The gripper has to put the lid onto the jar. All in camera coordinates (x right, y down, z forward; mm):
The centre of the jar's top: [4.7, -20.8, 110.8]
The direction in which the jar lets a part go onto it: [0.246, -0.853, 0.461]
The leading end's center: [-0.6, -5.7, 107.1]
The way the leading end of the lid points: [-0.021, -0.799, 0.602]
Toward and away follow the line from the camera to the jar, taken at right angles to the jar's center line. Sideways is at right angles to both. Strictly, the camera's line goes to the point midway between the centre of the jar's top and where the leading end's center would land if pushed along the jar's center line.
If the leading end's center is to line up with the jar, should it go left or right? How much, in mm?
right, 1 mm
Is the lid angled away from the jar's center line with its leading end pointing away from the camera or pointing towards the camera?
away
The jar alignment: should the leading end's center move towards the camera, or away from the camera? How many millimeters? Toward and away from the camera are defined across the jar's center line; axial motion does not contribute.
towards, 4 mm
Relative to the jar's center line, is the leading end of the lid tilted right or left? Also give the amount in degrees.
left, 13.8 deg
